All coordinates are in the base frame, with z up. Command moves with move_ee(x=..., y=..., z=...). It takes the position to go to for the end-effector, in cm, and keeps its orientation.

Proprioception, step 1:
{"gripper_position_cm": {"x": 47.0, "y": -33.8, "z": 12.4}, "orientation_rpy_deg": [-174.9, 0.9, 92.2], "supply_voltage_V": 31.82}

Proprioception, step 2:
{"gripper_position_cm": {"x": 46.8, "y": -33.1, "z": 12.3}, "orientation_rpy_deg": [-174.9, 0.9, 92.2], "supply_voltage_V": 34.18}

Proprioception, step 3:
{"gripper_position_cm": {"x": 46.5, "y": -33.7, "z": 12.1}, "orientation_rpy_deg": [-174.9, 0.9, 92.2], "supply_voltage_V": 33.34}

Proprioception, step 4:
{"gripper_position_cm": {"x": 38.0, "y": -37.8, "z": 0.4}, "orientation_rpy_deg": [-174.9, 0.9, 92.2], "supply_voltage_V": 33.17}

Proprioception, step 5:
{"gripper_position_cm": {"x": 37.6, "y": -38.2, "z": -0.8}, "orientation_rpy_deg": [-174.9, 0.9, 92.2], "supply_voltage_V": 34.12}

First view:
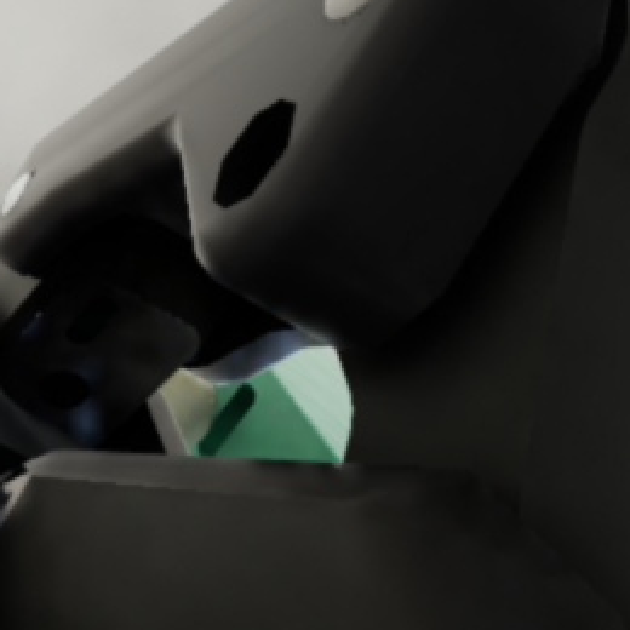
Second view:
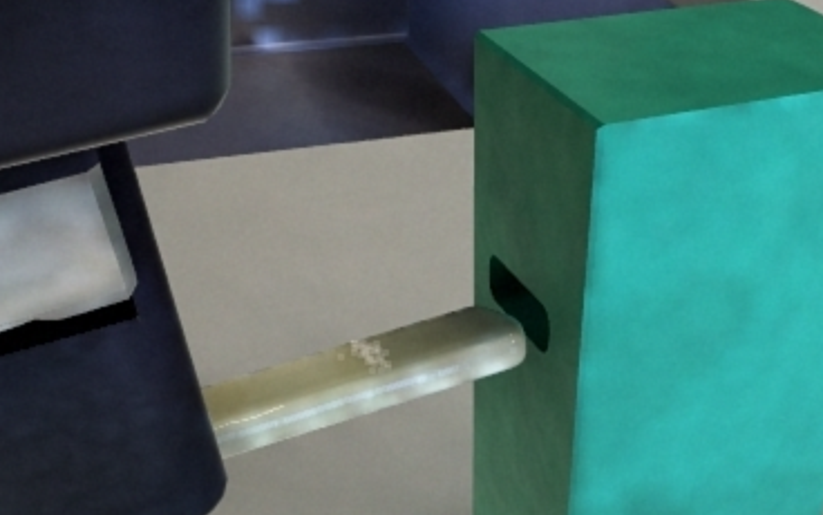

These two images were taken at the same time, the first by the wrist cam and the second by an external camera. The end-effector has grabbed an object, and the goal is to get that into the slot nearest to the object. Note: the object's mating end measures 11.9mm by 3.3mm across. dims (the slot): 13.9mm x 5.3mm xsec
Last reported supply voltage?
34.12 V
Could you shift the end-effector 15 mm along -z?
move_ee(x=37.6, y=-38.2, z=-2.3)
